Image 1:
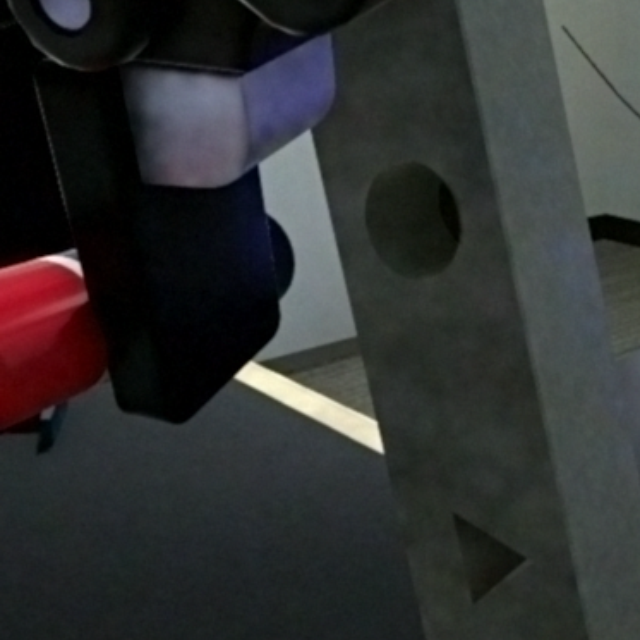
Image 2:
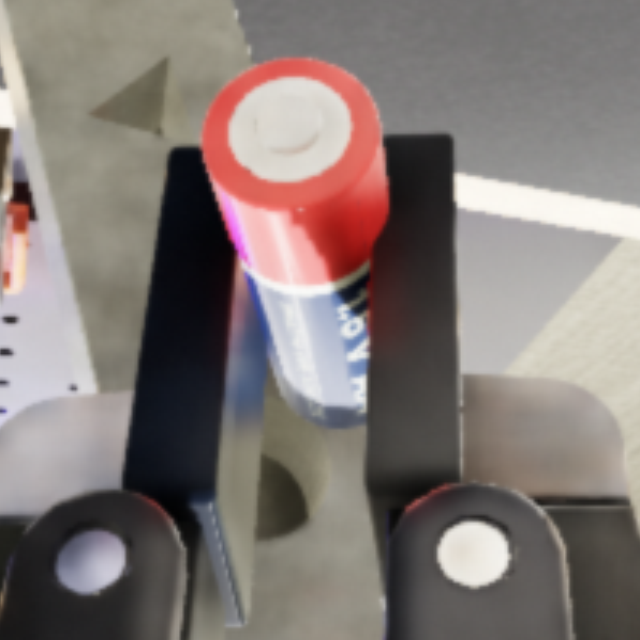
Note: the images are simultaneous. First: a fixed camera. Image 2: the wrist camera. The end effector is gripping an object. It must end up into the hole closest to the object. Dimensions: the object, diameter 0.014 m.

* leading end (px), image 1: (251, 257)
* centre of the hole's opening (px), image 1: (411, 221)
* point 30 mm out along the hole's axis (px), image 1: (264, 259)
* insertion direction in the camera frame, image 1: [0.50, -0.19, 0.84]
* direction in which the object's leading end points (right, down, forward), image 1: [0.28, -0.20, 0.94]
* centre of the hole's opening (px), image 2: (256, 465)
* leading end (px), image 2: (342, 369)
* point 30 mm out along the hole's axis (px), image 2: (289, 366)
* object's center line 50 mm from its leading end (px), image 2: (289, 125)
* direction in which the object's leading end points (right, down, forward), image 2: [0.08, 0.53, 0.84]
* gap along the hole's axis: 26.5 mm
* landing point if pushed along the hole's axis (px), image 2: (307, 455)
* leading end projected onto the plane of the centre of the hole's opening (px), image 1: (379, 224)
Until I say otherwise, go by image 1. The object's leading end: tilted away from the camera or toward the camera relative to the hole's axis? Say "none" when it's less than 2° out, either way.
away
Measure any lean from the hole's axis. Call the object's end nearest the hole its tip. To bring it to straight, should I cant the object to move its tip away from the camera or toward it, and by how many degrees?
Tip toward the camera, 14°
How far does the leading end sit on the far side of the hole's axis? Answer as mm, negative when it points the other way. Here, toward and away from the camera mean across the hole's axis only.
6.3
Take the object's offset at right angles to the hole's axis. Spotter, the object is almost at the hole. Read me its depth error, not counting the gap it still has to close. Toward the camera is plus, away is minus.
-6.3 mm
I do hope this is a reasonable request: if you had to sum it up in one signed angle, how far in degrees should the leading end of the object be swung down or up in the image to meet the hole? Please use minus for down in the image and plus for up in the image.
-3°
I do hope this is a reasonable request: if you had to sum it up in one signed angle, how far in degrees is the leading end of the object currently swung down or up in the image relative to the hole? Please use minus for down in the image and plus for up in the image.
+3°
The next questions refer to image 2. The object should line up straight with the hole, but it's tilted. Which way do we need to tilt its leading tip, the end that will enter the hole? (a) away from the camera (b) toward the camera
b
